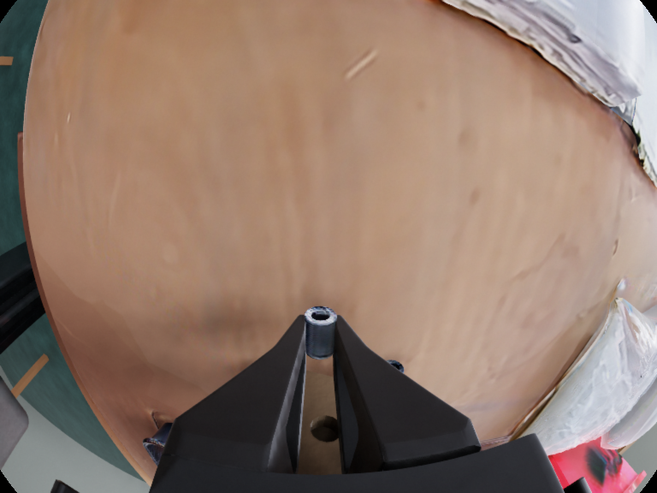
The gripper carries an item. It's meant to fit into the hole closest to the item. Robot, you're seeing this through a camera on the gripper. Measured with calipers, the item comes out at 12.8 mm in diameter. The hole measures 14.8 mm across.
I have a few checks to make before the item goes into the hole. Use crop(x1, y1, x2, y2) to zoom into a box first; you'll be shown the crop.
crop(210, 280, 400, 470)
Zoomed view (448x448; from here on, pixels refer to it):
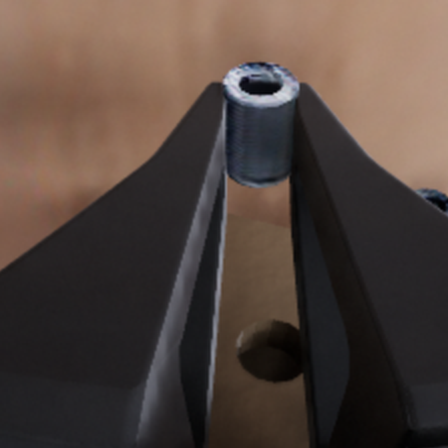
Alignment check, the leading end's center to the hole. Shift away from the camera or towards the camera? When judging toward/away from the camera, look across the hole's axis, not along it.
Towards
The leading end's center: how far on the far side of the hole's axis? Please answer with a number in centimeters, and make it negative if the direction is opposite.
1.8
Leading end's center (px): [258, 165]
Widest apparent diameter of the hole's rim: 78 px
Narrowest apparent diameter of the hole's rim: 61 px
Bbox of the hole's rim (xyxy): [236, 319, 311, 382]
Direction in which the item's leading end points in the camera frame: [-0.03, 0.93, 0.36]
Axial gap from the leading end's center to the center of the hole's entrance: 3.2 cm
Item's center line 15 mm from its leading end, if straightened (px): [269, 100]
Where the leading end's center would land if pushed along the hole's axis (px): [239, 270]
